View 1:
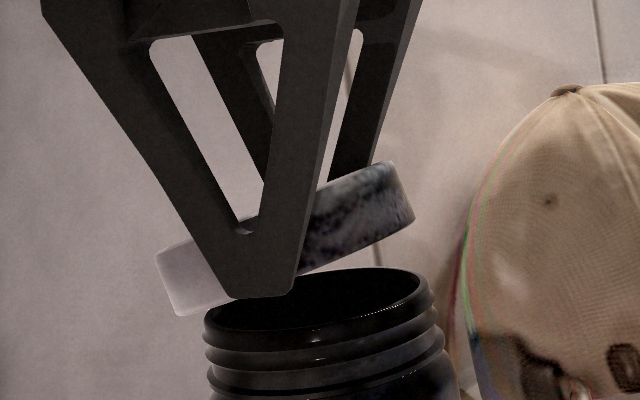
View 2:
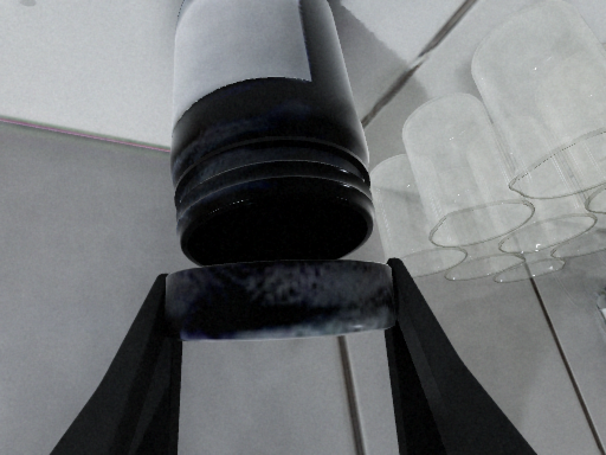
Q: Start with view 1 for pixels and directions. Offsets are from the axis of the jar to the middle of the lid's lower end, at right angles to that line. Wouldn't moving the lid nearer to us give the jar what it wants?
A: Yes

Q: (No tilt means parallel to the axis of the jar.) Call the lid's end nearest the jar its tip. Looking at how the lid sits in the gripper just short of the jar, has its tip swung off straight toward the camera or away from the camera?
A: Its tip has swung 8.3° toward the camera.

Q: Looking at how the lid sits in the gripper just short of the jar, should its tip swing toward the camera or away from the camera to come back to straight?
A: Its tip should swing 8.3° away from the camera.

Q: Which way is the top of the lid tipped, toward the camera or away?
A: away

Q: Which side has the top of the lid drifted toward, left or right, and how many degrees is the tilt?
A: Left, 11.8°

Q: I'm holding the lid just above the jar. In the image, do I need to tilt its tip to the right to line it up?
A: No

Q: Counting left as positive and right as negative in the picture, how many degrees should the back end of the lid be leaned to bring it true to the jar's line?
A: -11.8°

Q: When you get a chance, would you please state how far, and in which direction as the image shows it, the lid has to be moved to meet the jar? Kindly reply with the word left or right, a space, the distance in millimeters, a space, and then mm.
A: right 3 mm

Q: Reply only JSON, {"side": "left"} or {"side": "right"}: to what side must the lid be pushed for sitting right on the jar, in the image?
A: {"side": "right"}

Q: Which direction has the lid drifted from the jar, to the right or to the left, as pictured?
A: It has drifted to the left.
